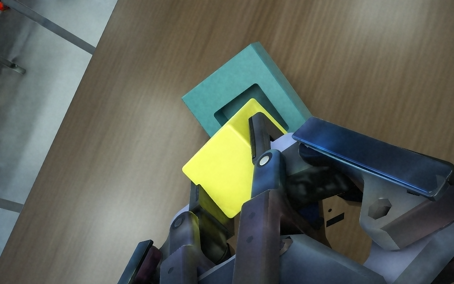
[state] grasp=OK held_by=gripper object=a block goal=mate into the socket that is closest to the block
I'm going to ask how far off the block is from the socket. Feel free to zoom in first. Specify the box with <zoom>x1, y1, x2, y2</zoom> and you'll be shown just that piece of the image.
<zoom>170, 30, 350, 210</zoom>
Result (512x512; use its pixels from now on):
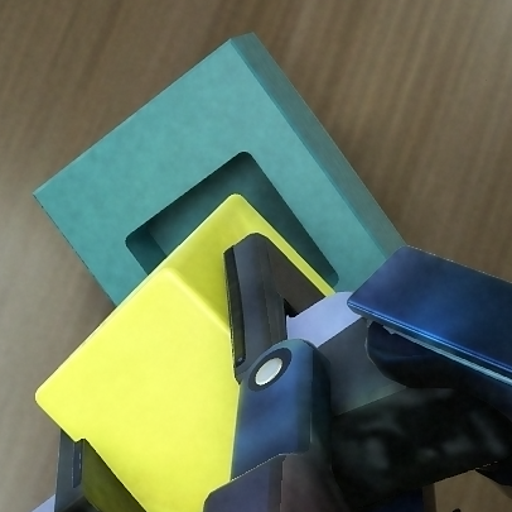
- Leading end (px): [237, 300]
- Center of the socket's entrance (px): [230, 260]
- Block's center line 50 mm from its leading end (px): [181, 388]
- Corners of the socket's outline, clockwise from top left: [121, 239], [246, 147], [342, 281], [215, 366]
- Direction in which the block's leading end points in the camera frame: [0.22, -0.27, 0.94]
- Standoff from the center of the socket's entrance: 11.0 mm
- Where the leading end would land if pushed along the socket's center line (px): [246, 287]
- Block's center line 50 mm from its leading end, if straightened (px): [179, 382]
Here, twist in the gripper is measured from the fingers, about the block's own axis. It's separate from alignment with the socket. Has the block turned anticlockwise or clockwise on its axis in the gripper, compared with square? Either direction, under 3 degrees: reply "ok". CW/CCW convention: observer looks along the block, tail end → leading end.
Anticlockwise
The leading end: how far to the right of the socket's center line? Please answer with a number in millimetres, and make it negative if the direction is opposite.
3.3
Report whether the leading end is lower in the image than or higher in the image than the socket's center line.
Lower
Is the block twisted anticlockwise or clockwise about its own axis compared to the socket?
Anticlockwise
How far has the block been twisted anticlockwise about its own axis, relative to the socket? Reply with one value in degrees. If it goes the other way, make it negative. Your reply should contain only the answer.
8
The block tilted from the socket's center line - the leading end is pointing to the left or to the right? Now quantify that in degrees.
0 degrees
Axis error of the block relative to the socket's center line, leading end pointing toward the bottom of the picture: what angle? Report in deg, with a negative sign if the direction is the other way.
-1
